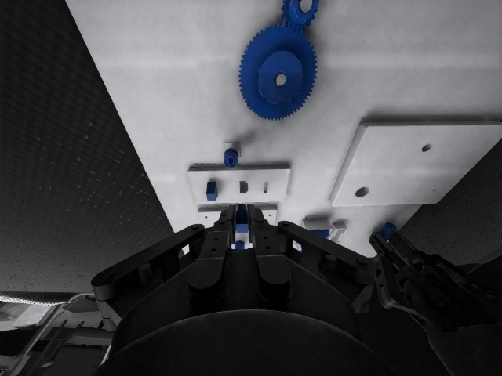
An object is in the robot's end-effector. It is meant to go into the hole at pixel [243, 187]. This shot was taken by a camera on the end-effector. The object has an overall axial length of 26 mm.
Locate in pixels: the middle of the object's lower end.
(241, 207)
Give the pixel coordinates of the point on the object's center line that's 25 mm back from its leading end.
(242, 228)
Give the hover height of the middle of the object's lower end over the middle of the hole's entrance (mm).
24.7 mm
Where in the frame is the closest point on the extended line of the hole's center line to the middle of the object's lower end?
(244, 201)
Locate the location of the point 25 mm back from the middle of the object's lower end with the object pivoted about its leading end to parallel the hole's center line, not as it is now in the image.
(241, 224)
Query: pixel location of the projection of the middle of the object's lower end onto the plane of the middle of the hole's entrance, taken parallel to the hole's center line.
(241, 193)
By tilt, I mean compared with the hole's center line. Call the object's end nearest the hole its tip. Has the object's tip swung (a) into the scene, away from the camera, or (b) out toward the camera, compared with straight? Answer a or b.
b
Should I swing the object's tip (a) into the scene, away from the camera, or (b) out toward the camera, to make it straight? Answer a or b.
a
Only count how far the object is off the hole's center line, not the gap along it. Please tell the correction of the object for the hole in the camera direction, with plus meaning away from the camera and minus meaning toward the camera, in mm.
-9.7 mm
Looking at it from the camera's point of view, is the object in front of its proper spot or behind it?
behind
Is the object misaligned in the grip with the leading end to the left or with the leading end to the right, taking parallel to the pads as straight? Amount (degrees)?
0 deg
